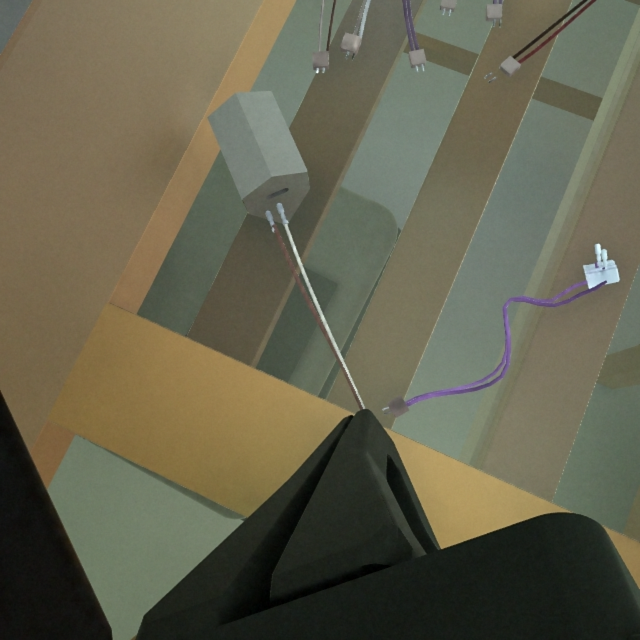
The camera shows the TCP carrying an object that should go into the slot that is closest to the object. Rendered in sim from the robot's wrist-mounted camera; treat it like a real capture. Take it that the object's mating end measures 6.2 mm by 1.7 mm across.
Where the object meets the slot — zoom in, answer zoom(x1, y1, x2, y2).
zoom(210, 160, 330, 280)
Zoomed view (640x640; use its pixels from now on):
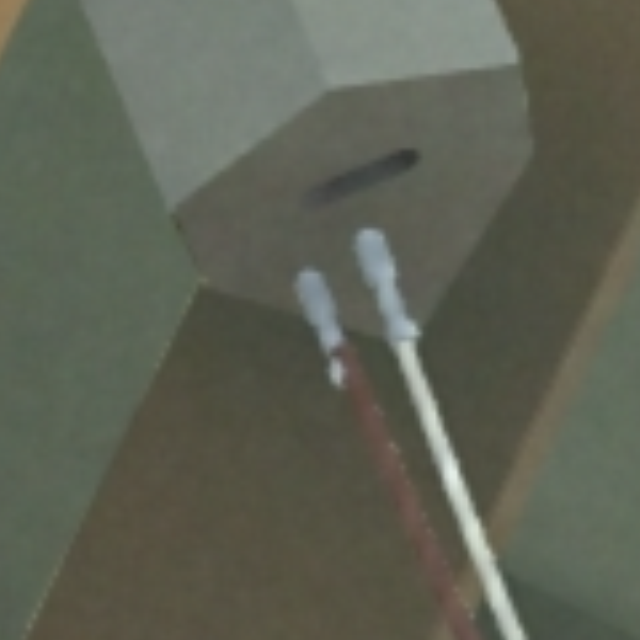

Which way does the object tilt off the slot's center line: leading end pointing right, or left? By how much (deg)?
0°

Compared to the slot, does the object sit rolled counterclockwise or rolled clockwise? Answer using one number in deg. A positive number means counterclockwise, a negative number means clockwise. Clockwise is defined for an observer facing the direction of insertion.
31

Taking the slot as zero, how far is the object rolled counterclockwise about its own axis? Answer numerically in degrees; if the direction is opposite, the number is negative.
31

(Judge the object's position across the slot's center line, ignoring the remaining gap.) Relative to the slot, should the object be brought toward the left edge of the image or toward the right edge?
It should be brought toward the right edge.

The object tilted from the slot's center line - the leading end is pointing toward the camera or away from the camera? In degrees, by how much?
Away, 6°

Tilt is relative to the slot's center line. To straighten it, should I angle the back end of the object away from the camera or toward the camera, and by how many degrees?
Away from the camera, 6 degrees

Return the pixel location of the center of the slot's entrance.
(359, 179)

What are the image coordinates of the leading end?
(334, 252)

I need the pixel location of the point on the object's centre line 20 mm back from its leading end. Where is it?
(459, 547)

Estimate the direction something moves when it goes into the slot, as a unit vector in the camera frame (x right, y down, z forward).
[-0.39, -0.90, 0.20]

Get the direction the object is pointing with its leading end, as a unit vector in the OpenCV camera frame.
[-0.37, -0.88, 0.29]

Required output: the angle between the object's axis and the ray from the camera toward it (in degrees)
61°

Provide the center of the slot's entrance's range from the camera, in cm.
18.7 cm

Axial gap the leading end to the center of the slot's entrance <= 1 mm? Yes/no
No

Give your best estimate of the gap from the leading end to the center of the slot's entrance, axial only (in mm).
4 mm

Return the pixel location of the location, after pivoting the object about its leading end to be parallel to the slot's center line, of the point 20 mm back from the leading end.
(466, 557)

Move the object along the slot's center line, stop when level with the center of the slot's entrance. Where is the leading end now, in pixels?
(311, 199)
